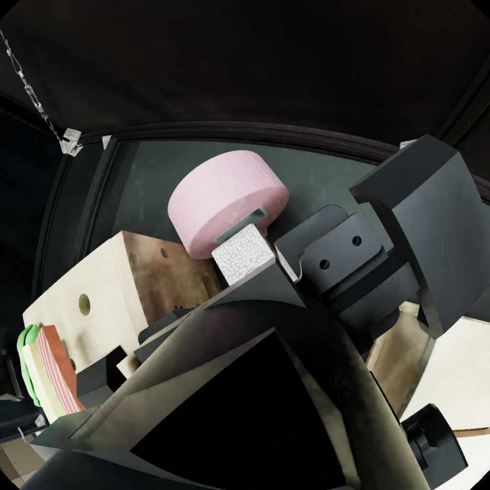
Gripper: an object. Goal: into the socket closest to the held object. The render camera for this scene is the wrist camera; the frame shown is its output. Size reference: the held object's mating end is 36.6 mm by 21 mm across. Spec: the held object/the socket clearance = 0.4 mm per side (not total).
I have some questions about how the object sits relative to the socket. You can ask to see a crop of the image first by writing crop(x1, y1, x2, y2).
crop(180, 180, 290, 290)
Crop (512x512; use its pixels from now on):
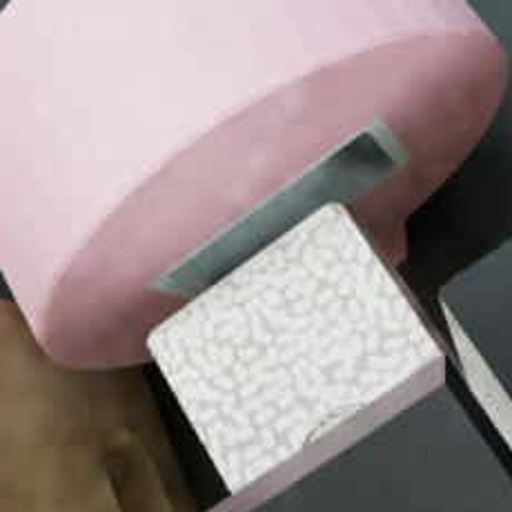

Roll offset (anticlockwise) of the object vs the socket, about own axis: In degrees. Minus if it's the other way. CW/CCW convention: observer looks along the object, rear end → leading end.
-1

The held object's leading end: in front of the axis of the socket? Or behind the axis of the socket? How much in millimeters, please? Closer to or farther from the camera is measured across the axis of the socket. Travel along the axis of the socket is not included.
3.6 mm behind

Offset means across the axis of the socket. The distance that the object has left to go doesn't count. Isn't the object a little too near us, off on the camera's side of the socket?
No

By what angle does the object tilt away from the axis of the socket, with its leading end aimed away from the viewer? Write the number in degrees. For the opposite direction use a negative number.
5

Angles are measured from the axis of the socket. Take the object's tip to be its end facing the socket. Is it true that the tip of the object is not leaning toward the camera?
Yes

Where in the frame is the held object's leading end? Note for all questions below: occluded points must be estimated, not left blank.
(261,282)

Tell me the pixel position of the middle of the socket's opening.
(286,218)

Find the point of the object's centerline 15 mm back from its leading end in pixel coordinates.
(309,359)

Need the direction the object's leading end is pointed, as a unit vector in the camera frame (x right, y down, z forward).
[-0.50, -0.79, 0.35]

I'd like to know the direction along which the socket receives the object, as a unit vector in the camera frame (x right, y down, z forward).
[-0.52, -0.81, 0.26]

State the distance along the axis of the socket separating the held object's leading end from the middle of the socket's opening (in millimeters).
5.4

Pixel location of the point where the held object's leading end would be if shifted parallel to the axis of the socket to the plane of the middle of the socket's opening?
(244,255)

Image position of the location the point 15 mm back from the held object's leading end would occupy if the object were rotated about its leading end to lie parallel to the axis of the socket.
(311,361)
